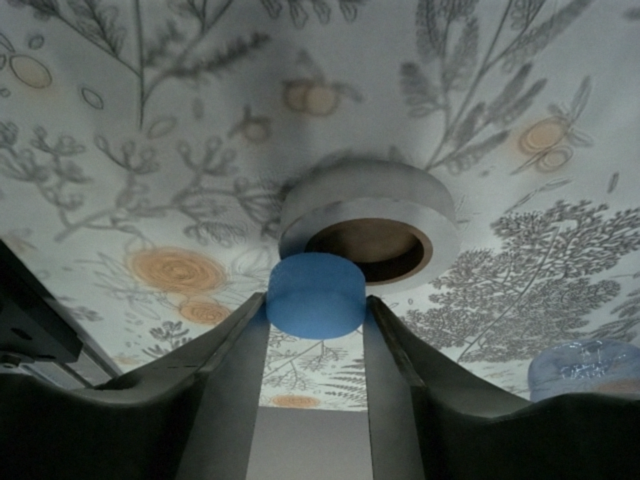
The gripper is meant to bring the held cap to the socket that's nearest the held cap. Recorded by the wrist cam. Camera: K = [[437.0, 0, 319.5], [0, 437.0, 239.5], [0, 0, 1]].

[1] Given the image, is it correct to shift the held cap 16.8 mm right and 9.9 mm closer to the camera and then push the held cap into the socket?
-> No. Tilt the held cap's tail end 7° farther from the camera, pivoting on its leading end. Then make that move, and slide it straight in.
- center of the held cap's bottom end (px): [317, 281]
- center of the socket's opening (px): [367, 256]
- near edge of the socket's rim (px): [370, 223]
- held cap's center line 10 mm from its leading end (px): [315, 306]
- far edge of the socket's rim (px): [365, 282]
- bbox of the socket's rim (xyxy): [312, 223, 424, 282]
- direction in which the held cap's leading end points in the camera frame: [0.04, -0.76, 0.65]
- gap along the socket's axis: 4.1 mm
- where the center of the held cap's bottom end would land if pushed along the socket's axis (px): [317, 271]
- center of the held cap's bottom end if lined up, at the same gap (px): [368, 266]
